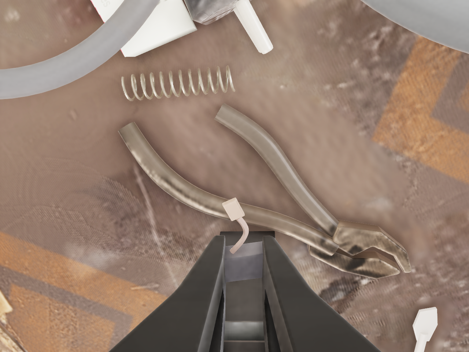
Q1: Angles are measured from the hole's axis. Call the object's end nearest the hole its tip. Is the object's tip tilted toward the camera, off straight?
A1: No.

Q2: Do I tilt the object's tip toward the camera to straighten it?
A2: Yes.

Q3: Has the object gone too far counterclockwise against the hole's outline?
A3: Yes

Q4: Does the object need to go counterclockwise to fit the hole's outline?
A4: No

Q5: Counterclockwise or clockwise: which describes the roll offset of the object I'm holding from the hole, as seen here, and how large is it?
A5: Counterclockwise, 10°.

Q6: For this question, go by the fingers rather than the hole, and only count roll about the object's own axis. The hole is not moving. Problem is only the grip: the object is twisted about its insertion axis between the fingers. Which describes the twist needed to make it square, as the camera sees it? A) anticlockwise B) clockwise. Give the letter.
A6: B

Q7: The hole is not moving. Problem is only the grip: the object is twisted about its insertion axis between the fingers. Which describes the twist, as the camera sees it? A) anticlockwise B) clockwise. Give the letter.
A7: A
